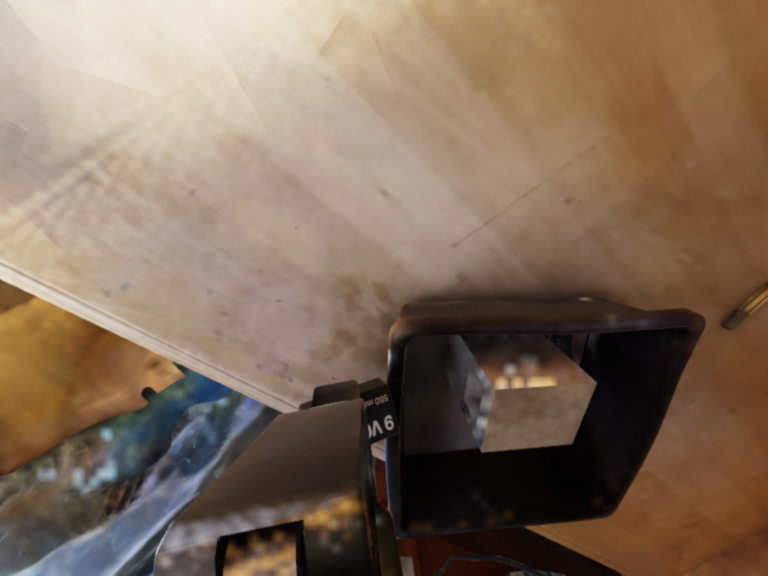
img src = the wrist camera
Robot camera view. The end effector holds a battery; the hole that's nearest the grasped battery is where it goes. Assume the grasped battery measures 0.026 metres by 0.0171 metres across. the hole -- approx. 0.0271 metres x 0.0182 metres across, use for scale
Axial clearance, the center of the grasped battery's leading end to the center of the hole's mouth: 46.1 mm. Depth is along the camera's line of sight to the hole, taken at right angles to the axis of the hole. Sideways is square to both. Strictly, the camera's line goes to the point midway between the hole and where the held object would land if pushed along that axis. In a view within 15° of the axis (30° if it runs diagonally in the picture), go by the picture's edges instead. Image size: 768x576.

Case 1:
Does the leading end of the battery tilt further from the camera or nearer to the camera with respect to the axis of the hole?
Further
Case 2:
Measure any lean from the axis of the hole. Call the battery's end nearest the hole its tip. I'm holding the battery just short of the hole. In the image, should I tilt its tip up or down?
Down
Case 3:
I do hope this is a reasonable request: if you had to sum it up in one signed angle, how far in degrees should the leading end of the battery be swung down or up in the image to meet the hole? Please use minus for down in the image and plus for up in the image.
-15°
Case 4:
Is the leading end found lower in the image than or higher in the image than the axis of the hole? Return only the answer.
Lower
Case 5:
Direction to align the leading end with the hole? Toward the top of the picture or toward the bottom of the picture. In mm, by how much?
Up, 2.3 mm
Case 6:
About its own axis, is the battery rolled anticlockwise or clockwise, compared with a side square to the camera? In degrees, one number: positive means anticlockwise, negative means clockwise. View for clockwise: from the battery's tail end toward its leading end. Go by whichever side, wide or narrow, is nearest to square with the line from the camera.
-24
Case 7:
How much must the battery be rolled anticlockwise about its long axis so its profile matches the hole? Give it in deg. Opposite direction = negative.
-24
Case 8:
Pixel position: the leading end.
(389, 403)
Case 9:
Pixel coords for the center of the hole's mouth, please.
(473, 393)
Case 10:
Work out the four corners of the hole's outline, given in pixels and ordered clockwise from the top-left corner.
(470, 362), (484, 385), (476, 424), (463, 399)
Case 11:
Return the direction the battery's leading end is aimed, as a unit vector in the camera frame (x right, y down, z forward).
[0.93, -0.22, 0.31]
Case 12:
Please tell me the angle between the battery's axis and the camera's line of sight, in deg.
77°
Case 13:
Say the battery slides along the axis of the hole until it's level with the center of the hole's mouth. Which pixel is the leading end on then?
(472, 397)
